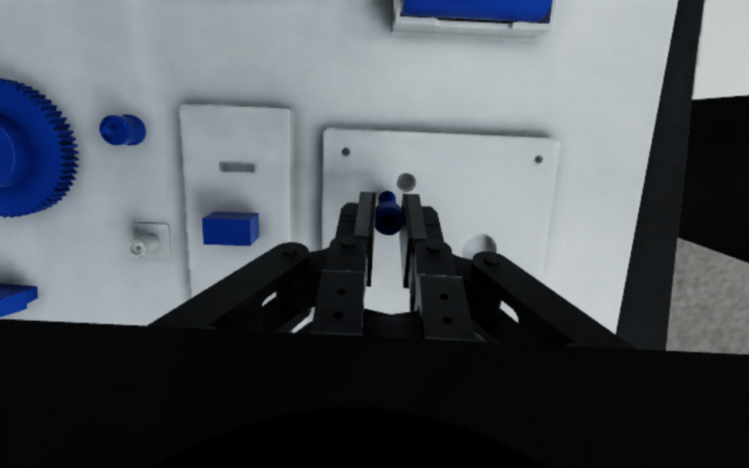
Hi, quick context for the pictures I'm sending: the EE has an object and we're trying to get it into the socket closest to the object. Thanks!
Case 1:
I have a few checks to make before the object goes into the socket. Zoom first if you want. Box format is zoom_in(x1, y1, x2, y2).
zoom_in(340, 130, 460, 250)
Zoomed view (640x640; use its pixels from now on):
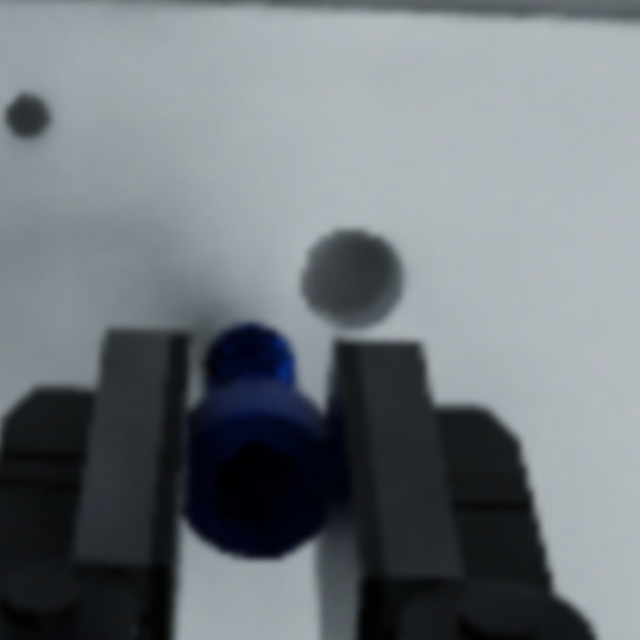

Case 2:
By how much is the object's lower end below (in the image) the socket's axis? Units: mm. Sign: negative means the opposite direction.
7.2

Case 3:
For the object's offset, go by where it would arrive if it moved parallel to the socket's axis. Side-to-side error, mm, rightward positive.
-9.2 mm

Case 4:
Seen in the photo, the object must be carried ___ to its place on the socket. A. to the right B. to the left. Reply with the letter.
A

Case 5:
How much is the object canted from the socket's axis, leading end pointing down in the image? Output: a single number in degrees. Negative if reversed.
-10.1
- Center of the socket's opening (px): (352, 279)
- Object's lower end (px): (249, 366)
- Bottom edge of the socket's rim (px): (351, 329)
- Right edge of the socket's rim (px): (403, 279)
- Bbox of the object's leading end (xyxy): [203, 322, 295, 409]
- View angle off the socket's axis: 8.7 degrees

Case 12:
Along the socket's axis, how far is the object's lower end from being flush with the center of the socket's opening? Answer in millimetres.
Can't tell exactly when looking along the axis: probably 0 to 9 mm. A side view would settle it.
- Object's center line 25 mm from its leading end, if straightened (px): (263, 418)
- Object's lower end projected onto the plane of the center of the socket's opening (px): (247, 360)
